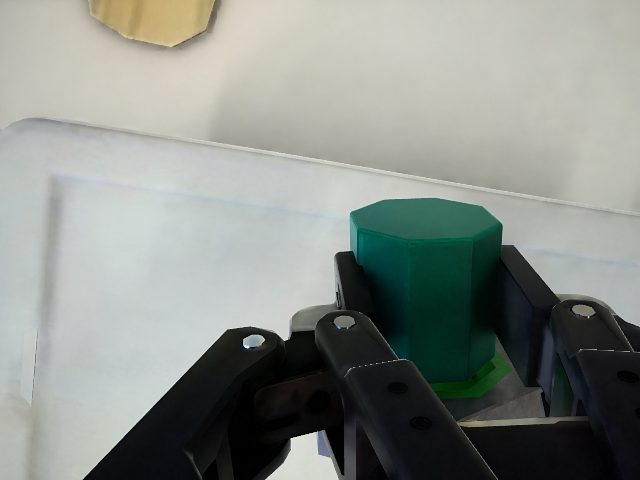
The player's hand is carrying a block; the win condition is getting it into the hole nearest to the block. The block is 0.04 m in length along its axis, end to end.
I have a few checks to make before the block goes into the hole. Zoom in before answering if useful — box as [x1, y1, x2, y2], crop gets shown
[250, 140, 550, 440]
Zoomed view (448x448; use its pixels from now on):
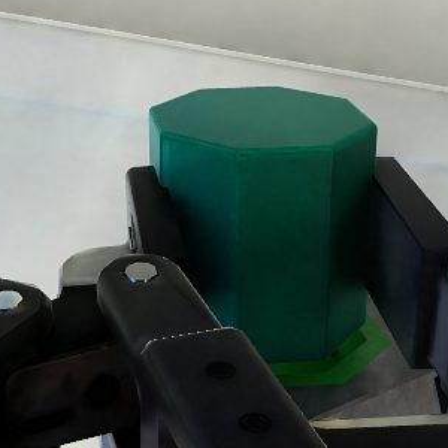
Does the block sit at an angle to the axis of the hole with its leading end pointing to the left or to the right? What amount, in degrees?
0°
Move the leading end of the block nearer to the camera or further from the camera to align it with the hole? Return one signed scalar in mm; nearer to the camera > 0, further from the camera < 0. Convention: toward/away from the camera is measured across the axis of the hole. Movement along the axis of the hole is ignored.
-1.7
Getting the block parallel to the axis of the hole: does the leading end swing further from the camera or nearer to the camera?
Nearer
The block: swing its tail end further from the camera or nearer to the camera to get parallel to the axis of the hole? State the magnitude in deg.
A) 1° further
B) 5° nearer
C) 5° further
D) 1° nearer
C
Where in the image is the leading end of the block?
[254, 312]
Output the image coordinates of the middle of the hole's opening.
[253, 325]
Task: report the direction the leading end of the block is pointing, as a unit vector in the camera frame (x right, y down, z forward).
[0.03, 0.94, 0.34]
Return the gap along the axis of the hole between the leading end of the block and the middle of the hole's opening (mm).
3.4 mm
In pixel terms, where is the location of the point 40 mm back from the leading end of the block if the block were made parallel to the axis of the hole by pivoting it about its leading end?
[261, 108]
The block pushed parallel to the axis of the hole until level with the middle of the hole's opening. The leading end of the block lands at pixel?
[254, 328]
